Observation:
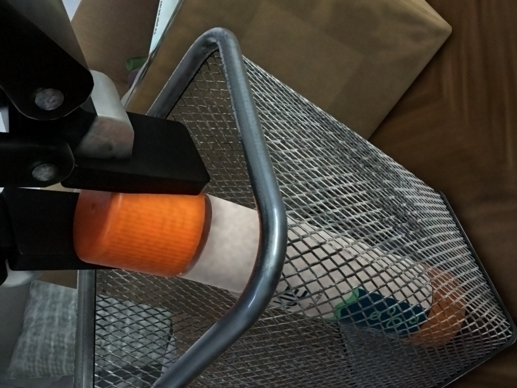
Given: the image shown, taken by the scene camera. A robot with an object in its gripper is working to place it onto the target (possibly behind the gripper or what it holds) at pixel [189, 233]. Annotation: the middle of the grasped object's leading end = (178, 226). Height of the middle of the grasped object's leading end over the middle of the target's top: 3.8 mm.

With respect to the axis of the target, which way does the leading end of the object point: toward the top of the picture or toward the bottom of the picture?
Up

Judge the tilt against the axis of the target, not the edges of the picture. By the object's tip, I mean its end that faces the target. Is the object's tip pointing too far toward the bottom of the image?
No

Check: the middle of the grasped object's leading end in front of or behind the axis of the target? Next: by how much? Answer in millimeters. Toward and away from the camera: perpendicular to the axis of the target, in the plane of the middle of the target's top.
0.0 mm

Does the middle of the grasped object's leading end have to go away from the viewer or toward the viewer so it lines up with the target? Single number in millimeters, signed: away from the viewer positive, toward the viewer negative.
0.0

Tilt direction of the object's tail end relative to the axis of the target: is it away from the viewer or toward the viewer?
Toward

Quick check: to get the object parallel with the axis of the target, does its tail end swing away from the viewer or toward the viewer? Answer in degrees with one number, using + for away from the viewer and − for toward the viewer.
4

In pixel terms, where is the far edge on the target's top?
(173, 228)

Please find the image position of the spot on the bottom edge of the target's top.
(176, 276)

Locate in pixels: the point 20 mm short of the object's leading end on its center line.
(109, 210)

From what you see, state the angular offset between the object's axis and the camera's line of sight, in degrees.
63°

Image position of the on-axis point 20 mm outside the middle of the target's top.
(120, 213)

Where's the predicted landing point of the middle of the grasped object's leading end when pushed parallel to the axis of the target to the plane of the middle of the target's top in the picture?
(190, 230)

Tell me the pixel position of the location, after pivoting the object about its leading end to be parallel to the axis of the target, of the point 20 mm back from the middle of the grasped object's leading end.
(108, 205)
